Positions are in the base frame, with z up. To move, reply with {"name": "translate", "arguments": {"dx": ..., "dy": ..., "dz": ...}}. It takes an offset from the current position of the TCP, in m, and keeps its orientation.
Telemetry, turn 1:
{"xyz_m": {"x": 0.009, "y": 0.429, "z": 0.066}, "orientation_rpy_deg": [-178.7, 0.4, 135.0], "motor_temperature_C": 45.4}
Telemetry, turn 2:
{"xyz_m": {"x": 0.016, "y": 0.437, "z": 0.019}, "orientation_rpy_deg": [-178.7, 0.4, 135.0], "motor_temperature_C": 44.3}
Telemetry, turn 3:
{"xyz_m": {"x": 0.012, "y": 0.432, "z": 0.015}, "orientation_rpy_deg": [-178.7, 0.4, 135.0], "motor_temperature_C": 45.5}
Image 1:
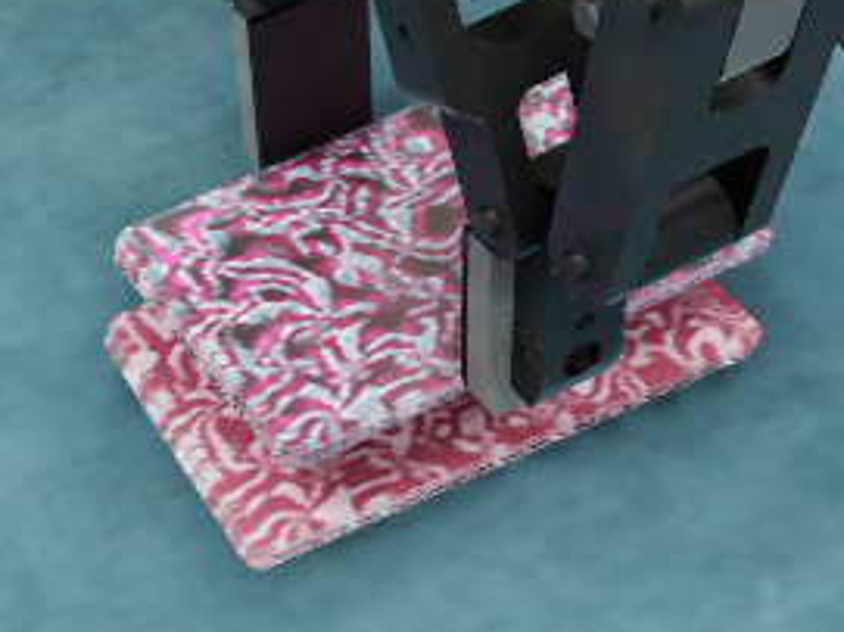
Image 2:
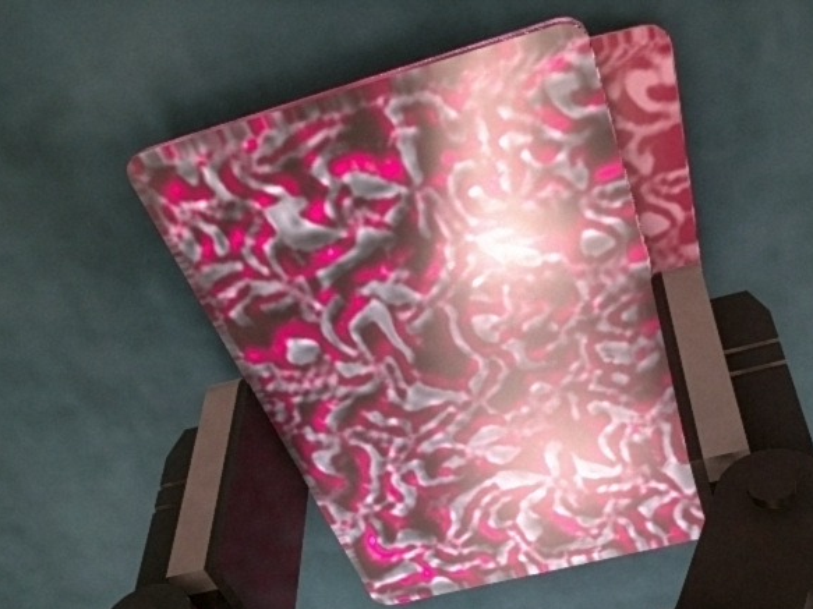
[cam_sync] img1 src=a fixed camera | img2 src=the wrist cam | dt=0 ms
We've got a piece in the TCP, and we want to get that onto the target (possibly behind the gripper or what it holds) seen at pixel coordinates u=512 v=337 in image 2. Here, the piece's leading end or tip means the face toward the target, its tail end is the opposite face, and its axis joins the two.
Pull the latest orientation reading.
[-178.7, 0.4, 135.0]

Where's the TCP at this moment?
{"x": 0.012, "y": 0.432, "z": 0.015}
